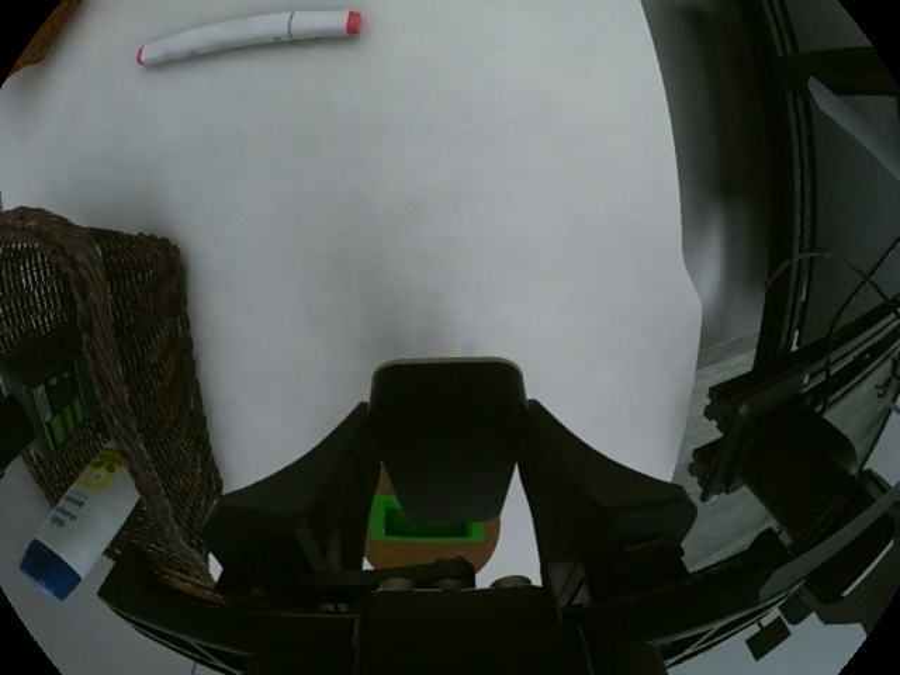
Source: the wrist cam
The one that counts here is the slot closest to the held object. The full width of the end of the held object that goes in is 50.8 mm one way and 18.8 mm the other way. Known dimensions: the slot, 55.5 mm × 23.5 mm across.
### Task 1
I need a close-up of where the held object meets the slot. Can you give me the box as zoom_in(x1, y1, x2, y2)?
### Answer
zoom_in(300, 320, 590, 610)
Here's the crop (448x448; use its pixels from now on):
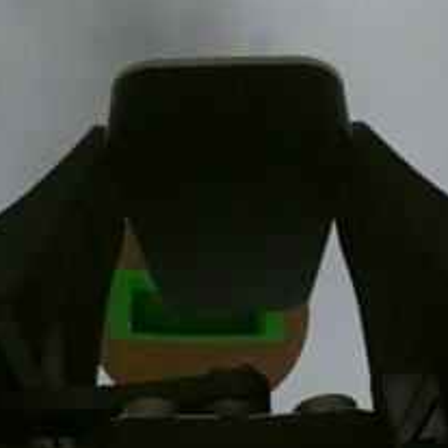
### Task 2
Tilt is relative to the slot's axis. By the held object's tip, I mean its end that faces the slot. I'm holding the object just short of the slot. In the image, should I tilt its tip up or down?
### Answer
Up
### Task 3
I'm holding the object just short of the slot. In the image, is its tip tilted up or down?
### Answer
Down
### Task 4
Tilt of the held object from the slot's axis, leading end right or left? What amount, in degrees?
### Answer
Right, 8°
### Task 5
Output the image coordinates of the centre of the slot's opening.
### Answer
(197, 307)
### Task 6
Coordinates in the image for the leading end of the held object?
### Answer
(235, 291)
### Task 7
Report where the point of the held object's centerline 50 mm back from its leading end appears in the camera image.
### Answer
(232, 230)
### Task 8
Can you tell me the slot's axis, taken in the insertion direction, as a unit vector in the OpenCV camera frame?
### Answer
[-0.11, 0.67, 0.73]
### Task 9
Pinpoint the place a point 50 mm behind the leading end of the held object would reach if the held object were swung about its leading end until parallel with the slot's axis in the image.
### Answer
(257, 245)
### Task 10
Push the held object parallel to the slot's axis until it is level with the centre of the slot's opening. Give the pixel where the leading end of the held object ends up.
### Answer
(226, 308)
